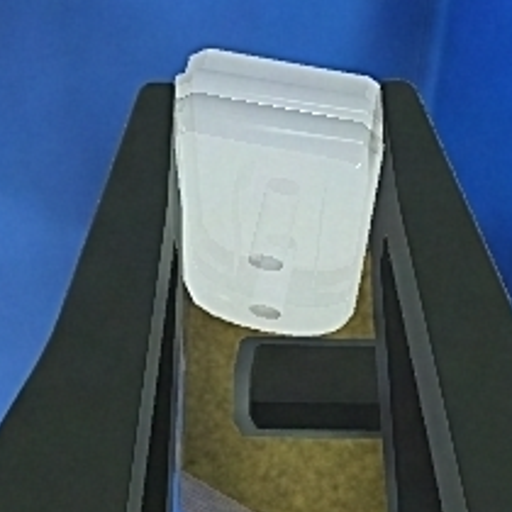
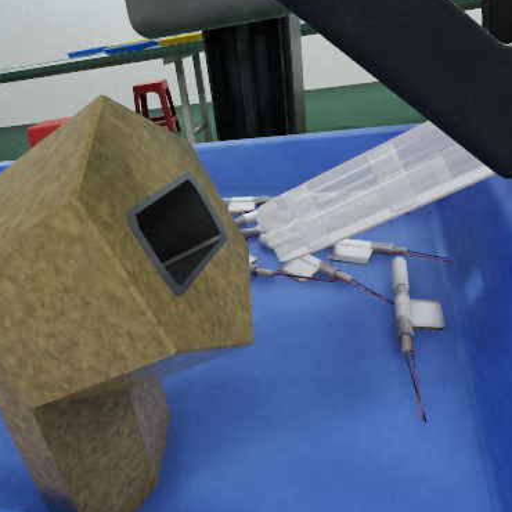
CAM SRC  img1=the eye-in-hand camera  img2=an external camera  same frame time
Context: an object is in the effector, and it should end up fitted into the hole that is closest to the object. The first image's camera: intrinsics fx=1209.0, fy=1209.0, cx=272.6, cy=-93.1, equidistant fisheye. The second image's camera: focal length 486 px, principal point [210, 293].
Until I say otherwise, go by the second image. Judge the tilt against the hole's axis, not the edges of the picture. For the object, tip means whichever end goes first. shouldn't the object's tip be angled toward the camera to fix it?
no
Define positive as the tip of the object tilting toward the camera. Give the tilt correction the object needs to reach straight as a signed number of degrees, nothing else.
-4
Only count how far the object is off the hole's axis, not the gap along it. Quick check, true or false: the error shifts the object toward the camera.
False
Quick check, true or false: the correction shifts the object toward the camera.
True
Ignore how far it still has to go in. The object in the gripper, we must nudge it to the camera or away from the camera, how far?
To the camera, 10.7 mm.
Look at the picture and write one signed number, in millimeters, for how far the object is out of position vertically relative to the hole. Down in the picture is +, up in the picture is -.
+7.6 mm
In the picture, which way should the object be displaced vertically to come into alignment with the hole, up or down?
Up
